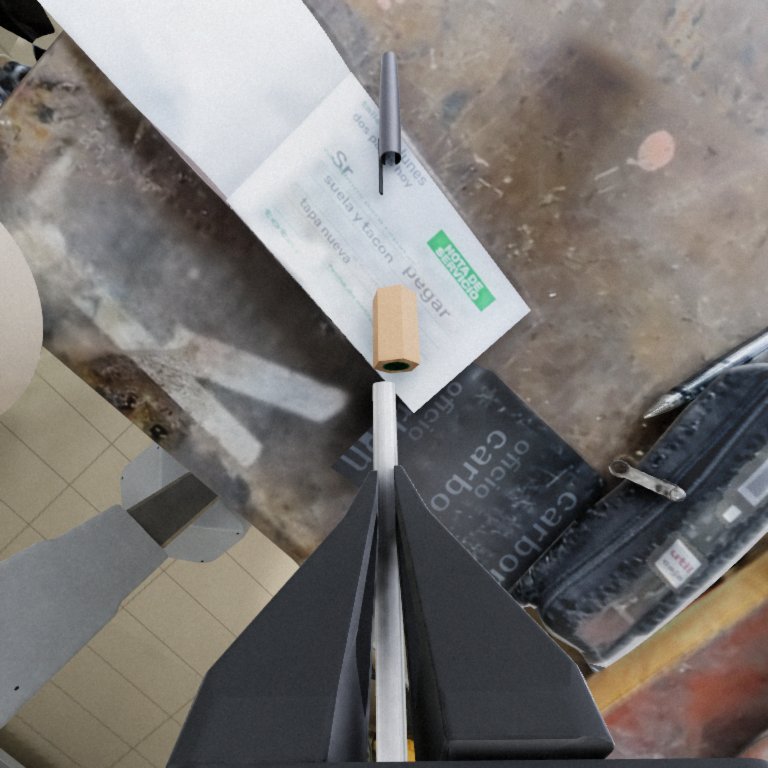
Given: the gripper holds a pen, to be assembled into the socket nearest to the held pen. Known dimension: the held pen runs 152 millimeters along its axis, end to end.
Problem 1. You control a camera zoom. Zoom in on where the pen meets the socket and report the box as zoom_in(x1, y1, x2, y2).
zoom_in(310, 340, 440, 470)
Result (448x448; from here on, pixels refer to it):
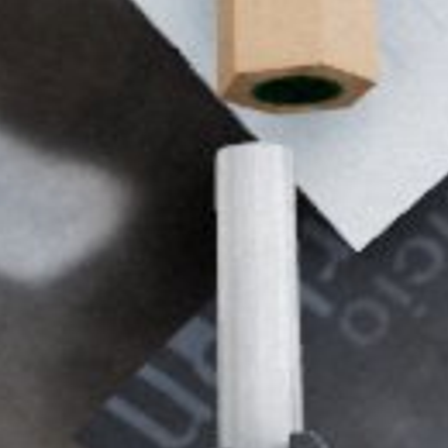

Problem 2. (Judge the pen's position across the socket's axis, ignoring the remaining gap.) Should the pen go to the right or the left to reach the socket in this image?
The right

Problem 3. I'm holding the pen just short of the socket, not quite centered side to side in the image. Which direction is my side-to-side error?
Leftward.

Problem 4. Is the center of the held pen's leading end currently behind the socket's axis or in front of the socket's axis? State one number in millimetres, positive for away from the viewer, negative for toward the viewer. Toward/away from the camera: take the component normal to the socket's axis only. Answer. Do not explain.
1.9

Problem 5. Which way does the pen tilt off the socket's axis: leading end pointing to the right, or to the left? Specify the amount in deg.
left, 0.1 degrees

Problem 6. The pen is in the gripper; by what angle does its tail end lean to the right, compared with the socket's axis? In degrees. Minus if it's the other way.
0.1

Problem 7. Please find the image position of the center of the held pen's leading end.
(254, 153)

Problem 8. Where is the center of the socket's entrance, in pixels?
(296, 91)

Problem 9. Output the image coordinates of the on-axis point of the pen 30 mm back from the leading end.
(260, 389)

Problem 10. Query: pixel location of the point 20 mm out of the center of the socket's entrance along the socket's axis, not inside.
(301, 242)

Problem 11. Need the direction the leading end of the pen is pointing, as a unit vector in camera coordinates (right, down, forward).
[-0.02, -0.96, 0.27]

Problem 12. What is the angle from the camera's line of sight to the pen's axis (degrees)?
74.7 degrees

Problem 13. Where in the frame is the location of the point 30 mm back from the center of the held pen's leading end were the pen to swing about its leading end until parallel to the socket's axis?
(259, 389)

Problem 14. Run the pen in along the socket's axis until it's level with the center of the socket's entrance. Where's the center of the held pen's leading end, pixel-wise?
(253, 97)

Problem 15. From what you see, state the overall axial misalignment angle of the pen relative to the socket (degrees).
0.3 degrees
